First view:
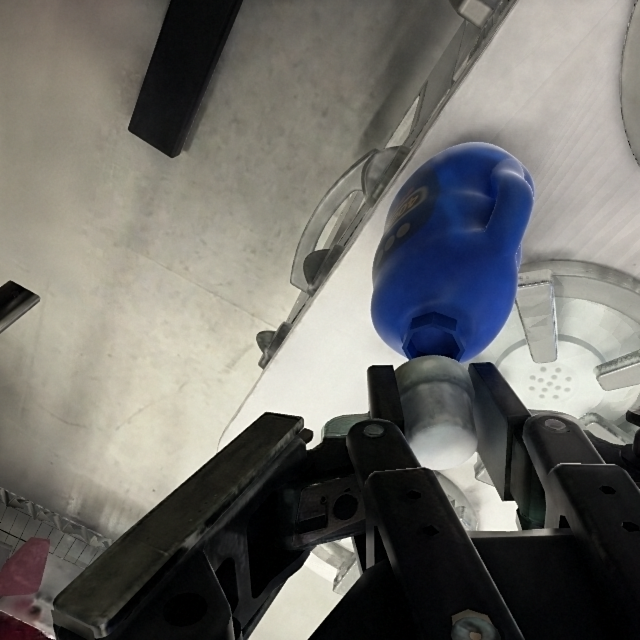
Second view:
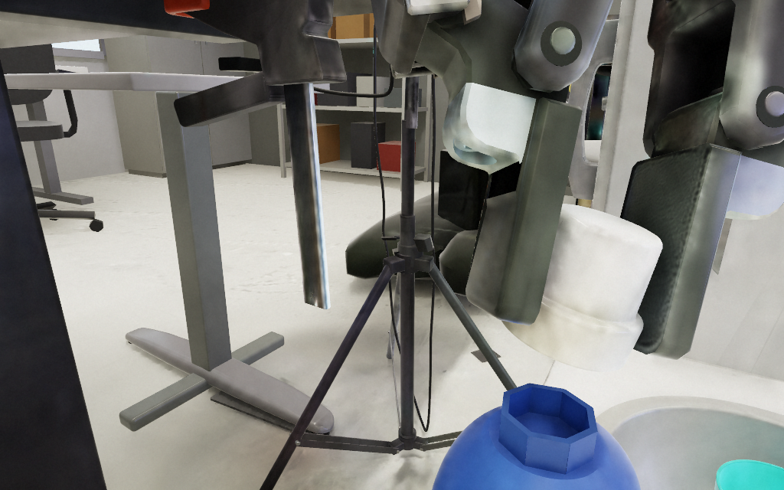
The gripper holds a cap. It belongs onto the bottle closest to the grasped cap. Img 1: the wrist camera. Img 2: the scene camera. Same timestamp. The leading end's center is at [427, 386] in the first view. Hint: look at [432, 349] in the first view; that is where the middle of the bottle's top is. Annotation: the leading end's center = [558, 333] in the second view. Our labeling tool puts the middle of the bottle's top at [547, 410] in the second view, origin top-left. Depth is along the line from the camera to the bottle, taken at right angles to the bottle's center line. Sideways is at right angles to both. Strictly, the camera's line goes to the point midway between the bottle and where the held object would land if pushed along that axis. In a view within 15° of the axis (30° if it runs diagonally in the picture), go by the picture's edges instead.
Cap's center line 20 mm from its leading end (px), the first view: [439, 437]
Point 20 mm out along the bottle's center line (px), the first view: [427, 390]
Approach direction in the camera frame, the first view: [0.24, -0.56, 0.79]
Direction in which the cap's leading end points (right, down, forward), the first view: [-0.01, -0.59, 0.81]
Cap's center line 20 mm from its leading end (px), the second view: [599, 239]
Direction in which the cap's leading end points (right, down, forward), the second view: [-0.26, 0.91, 0.32]
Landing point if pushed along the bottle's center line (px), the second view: [548, 410]
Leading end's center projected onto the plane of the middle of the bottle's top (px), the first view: [433, 349]
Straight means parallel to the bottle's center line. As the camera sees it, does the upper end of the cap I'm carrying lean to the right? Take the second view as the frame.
Yes
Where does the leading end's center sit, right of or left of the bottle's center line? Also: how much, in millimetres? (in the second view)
0 mm
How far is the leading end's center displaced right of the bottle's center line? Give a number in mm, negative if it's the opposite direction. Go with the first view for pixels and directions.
0
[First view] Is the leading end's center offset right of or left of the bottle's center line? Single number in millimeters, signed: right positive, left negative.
0
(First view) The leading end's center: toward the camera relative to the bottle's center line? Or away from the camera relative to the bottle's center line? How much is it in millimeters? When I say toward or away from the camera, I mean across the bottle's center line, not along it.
0 mm
